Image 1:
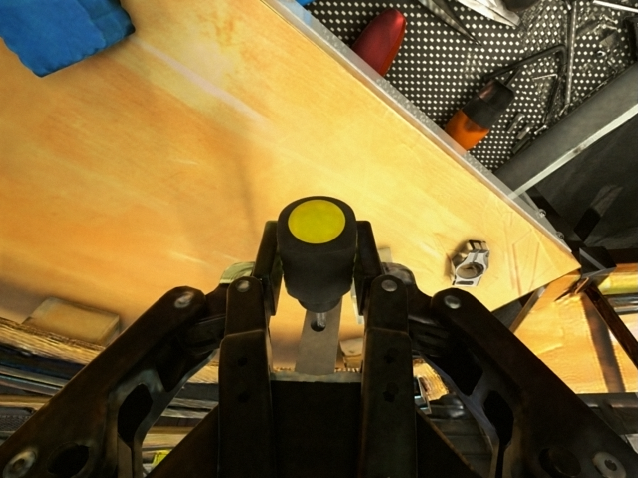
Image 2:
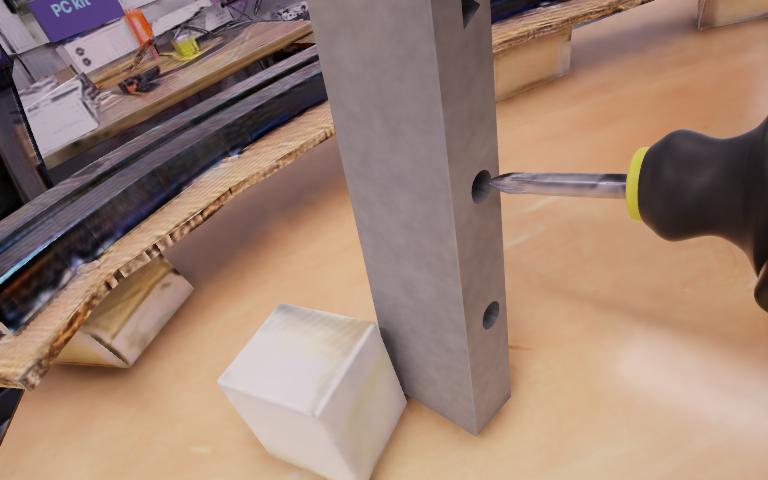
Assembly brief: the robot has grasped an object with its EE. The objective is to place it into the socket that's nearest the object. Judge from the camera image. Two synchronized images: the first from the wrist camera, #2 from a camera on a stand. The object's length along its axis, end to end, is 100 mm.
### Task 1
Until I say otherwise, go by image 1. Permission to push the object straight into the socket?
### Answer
Not yet. Tilt the object's back end 4° to the right and 7° further from the camera, pivoting on its leading end. Shift the object 2 mm to the left and 4 mm further from the camera. Then guide it straight in.

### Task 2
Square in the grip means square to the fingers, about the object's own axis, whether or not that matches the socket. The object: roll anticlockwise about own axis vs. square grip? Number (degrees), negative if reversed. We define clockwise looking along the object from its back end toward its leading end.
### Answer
-8

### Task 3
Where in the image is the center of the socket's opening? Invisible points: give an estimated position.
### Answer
(318, 324)

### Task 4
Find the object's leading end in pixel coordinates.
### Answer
(321, 326)

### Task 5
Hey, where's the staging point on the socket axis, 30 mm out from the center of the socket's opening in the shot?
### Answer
(321, 297)

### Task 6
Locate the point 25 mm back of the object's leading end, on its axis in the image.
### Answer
(320, 308)

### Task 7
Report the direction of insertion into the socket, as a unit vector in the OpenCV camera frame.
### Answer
[-0.06, 0.71, 0.70]

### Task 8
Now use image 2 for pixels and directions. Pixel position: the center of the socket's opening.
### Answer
(481, 187)

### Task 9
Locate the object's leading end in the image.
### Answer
(490, 182)

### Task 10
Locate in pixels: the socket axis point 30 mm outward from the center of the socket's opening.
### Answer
(584, 210)

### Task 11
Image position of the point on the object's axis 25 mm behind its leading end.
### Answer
(581, 185)

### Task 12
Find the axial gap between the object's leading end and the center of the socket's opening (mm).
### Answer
5

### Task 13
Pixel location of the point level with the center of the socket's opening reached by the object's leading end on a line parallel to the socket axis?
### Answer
(475, 179)

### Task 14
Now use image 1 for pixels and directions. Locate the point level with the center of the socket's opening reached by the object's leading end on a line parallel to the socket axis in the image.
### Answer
(321, 330)

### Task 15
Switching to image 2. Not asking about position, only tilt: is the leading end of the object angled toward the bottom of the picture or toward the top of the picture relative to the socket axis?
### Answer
down

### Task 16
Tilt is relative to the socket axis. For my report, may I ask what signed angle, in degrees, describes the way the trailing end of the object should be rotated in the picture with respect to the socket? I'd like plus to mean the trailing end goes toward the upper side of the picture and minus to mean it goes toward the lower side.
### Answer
-8°
